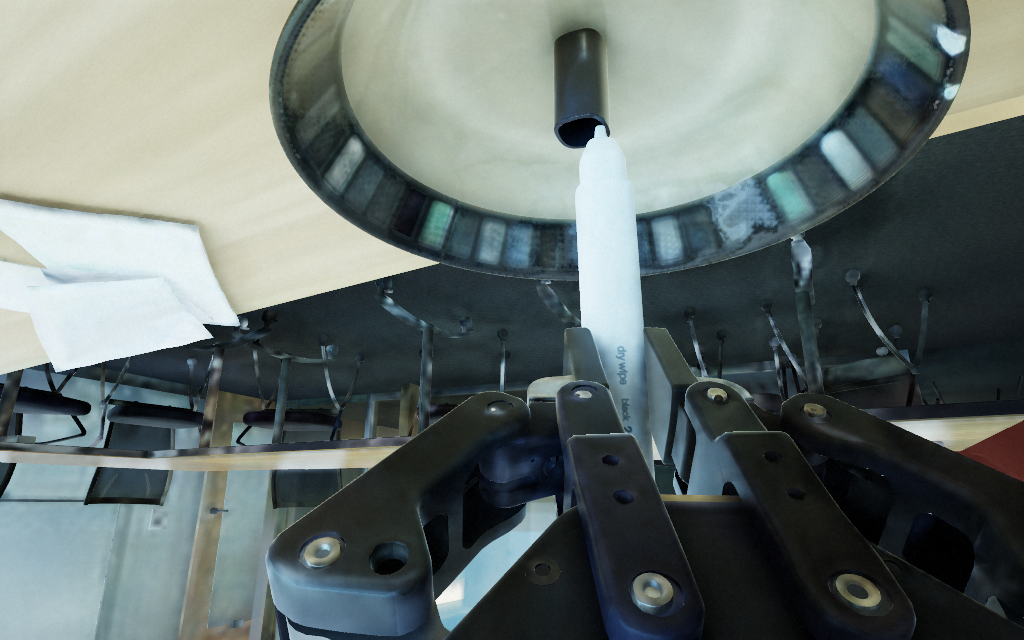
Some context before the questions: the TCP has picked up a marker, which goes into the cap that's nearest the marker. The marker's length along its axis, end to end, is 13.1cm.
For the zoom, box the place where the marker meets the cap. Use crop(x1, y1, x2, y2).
crop(510, 50, 660, 200)
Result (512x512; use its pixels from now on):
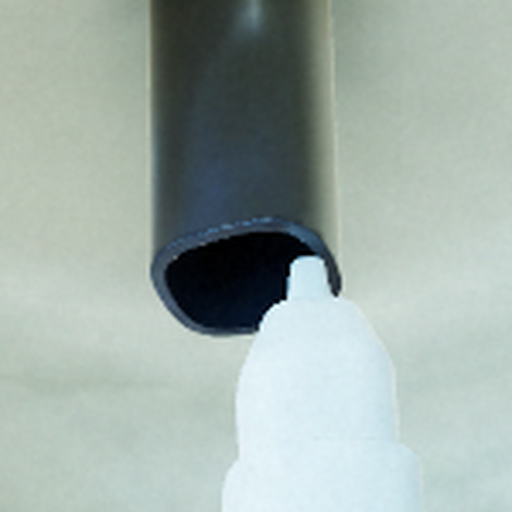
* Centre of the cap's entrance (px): (246, 281)
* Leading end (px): (306, 261)
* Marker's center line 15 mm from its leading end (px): (314, 395)
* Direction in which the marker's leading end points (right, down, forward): [0.00, -0.95, 0.32]
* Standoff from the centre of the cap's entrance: 0.4 mm
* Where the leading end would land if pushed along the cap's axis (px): (306, 258)
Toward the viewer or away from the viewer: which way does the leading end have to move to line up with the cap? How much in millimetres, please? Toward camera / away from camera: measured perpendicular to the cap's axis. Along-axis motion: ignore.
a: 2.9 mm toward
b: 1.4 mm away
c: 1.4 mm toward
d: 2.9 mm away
d
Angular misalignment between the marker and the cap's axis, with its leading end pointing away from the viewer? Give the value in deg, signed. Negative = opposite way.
+1
